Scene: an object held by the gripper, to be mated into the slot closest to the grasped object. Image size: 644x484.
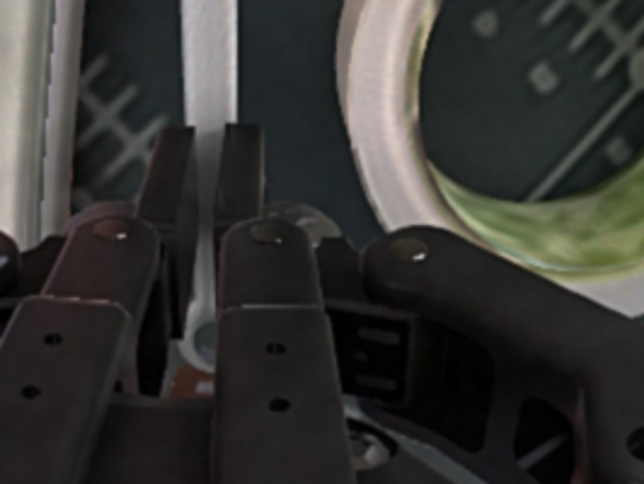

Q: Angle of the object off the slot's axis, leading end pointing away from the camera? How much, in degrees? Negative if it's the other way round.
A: +10

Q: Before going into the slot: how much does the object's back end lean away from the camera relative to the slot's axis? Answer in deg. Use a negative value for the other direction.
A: -10

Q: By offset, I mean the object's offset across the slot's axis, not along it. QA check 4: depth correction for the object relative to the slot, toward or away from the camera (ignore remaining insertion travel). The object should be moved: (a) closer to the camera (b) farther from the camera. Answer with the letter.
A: b

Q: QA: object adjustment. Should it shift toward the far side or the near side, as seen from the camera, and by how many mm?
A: Far side, 10.6 mm

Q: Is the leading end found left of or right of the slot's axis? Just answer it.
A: Left

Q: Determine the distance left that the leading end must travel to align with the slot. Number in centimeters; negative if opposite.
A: -0.43
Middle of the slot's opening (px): (239, 387)
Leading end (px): (218, 367)
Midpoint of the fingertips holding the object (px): (213, 174)
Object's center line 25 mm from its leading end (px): (214, 266)
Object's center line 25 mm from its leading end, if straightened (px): (214, 256)
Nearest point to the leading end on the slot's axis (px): (238, 345)
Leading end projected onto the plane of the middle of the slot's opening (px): (219, 411)
